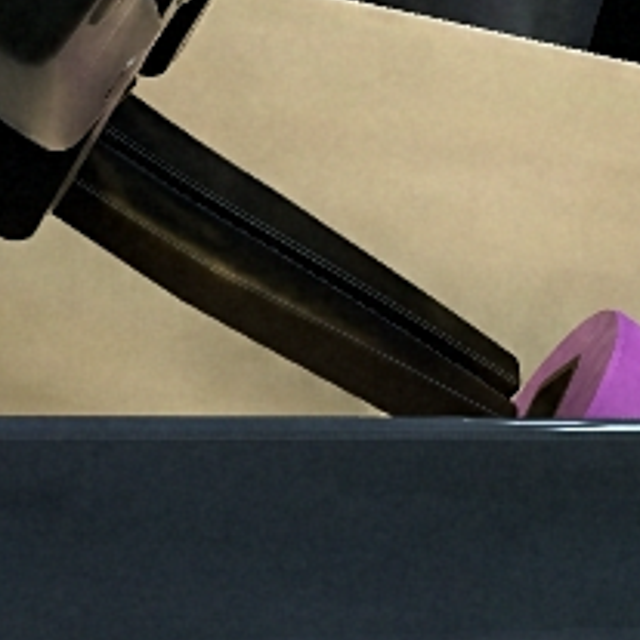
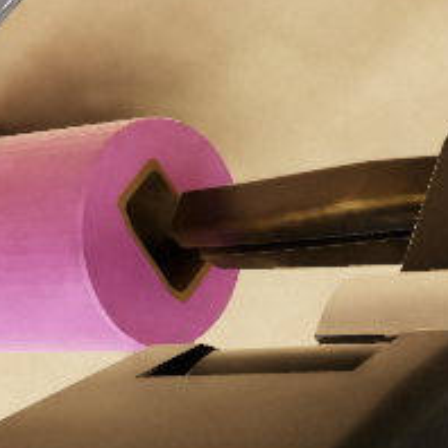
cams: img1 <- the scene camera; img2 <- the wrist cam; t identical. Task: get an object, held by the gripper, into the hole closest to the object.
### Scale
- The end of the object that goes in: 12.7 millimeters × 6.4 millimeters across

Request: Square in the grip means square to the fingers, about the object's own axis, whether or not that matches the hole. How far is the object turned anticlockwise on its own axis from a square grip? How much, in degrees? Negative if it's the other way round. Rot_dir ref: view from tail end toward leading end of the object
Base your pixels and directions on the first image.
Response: 14

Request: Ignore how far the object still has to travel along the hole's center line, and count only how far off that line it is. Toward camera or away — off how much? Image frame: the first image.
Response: 2.3 mm away from the camera.

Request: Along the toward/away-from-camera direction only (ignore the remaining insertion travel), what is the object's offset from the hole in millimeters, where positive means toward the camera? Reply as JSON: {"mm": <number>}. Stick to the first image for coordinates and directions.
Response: {"mm": -2.3}

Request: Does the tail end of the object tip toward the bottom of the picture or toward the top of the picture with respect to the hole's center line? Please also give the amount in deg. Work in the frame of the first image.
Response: 1° up

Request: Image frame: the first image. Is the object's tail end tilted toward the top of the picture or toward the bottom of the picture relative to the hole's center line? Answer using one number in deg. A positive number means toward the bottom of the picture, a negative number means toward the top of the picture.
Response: -1

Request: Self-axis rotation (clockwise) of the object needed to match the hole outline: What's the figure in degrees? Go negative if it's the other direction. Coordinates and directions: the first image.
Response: 19

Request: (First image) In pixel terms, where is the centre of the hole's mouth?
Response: (528, 438)

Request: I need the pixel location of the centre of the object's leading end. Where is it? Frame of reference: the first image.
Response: (506, 420)

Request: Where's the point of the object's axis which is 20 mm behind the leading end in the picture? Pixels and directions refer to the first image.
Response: (327, 300)

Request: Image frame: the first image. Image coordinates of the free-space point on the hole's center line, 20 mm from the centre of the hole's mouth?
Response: (346, 320)

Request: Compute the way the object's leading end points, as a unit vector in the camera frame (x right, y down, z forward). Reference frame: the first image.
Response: [0.82, 0.55, 0.16]

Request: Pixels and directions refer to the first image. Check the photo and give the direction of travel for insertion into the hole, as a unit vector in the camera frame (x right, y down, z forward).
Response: [0.83, 0.54, 0.15]

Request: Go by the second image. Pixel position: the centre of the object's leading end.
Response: (193, 229)

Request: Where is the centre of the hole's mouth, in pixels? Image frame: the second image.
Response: (167, 232)

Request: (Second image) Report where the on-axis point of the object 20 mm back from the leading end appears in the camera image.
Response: (320, 223)

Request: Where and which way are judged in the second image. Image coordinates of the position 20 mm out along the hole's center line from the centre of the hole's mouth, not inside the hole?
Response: (293, 223)

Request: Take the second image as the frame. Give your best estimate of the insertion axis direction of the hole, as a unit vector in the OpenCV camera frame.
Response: [-0.80, 0.13, 0.59]

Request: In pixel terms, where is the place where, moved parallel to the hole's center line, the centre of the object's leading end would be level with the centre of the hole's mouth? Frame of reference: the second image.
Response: (180, 230)

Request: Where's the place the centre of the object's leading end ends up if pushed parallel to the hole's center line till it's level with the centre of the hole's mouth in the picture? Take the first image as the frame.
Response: (525, 432)
